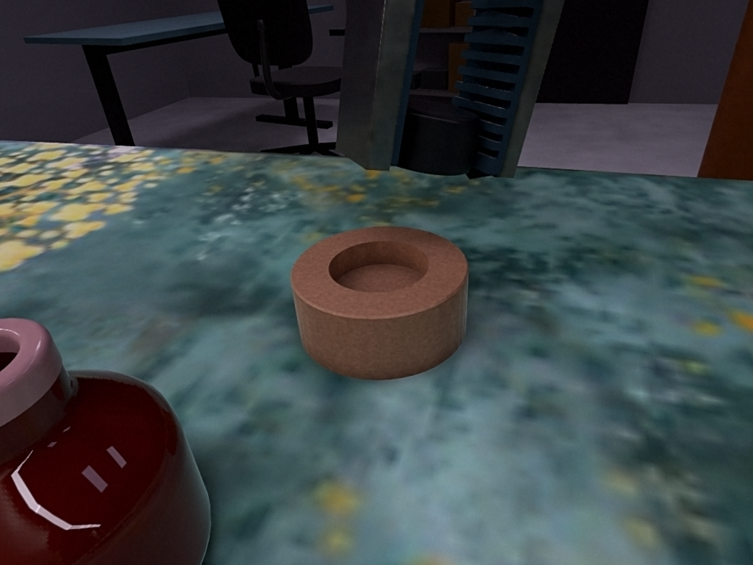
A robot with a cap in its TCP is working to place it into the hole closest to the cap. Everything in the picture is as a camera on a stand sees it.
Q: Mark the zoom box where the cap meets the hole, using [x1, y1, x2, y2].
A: [270, 80, 550, 360]
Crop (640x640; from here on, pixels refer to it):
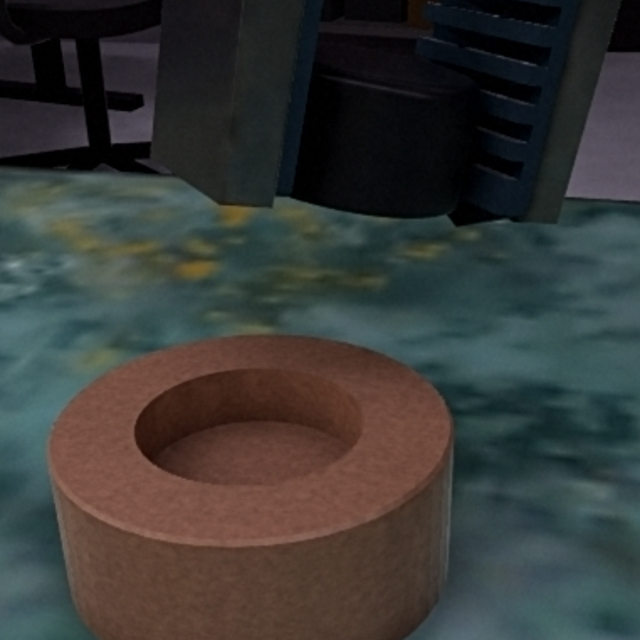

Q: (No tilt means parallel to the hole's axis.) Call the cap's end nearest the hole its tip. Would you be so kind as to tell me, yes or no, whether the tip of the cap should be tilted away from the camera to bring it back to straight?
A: Yes

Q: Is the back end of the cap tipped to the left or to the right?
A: right

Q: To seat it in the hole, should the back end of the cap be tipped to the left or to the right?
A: left

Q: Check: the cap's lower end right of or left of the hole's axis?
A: right

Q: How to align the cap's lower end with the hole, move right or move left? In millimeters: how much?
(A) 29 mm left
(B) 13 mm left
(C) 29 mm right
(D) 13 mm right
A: B

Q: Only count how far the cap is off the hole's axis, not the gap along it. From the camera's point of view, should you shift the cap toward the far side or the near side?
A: The near side

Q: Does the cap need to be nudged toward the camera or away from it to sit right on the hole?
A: Toward it

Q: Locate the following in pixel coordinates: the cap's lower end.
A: [347, 185]

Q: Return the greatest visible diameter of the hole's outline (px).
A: 230 px

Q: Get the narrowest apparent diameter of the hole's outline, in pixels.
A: 116 px

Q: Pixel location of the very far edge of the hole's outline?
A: [250, 368]

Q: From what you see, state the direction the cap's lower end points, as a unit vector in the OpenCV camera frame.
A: [-0.16, 0.87, 0.46]

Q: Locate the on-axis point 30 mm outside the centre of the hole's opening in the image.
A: [233, 190]

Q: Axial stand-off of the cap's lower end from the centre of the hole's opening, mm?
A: 28 mm

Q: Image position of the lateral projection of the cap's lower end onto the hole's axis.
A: [235, 210]

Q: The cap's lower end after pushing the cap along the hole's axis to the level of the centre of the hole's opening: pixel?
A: [349, 392]
